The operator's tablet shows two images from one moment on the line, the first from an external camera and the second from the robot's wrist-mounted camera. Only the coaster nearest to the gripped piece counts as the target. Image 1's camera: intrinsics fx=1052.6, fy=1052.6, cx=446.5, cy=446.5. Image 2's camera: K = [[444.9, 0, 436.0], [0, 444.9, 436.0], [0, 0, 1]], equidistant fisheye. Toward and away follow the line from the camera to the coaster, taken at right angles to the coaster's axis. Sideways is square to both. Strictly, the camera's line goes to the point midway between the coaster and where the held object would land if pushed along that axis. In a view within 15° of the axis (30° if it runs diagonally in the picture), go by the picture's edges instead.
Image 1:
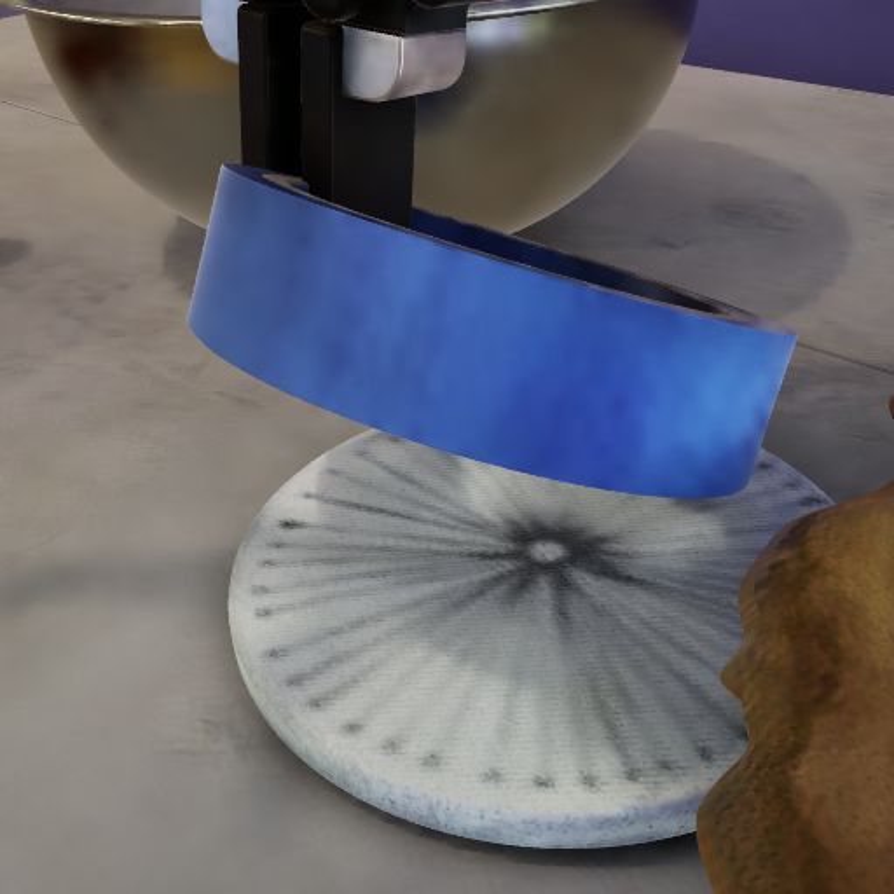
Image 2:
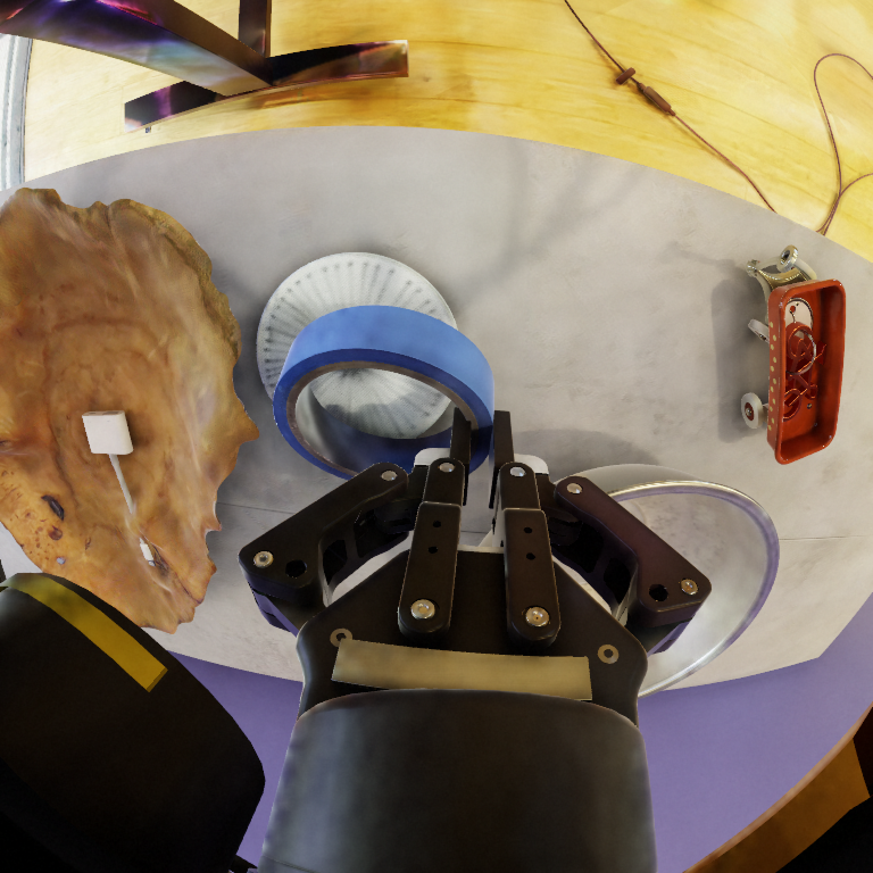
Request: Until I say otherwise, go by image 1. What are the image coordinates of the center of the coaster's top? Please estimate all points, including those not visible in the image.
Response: [547, 552]

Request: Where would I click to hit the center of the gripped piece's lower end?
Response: [471, 388]

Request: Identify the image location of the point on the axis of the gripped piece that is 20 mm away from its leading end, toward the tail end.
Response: [506, 271]

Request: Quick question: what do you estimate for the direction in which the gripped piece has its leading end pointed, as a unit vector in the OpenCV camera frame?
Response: [-0.27, 0.93, 0.24]

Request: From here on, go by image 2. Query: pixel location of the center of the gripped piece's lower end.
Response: [388, 389]

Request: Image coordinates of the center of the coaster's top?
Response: [354, 360]

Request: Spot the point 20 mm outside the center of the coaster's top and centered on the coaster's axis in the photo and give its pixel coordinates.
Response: [345, 374]

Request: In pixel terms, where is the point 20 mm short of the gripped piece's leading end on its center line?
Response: [381, 425]

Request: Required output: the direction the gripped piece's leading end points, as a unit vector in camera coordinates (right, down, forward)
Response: [0.09, -0.81, 0.58]

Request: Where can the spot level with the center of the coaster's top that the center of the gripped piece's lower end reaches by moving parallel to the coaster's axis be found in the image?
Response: [394, 372]

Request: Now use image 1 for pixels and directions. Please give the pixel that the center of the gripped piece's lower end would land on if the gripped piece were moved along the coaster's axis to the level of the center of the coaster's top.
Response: [474, 494]

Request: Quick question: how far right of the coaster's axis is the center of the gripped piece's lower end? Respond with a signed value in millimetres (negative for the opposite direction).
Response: -12.3

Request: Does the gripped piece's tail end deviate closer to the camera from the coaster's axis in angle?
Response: No

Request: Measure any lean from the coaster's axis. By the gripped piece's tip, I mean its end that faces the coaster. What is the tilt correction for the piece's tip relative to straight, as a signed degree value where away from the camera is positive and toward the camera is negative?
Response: +19°

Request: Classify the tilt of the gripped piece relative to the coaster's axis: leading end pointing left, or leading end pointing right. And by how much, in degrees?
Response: Left, 17°

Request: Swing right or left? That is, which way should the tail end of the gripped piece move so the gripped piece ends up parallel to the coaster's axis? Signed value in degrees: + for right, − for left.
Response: -17

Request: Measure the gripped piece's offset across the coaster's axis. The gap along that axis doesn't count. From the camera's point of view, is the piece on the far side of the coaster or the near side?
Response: The far side

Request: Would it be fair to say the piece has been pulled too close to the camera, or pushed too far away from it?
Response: pushed
